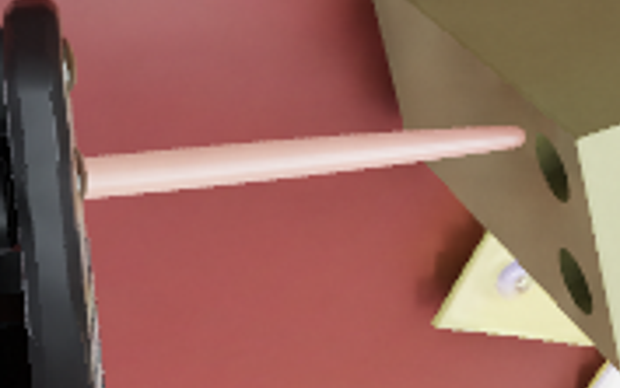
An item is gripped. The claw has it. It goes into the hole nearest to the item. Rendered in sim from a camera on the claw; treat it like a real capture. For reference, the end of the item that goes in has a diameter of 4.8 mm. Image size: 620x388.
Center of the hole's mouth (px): [552, 168]
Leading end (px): [522, 135]
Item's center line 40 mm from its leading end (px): [188, 168]
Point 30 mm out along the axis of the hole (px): [310, 250]
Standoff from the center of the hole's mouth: 1.4 mm
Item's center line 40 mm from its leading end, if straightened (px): [205, 243]
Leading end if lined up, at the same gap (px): [540, 171]
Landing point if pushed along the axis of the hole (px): [533, 131]

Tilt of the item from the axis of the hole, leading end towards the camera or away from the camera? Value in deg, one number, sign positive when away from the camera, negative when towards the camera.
0

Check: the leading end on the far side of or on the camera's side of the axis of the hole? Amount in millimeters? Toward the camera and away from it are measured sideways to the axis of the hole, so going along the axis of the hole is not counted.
Far side, 1.6 mm
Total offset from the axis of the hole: 5.0 mm
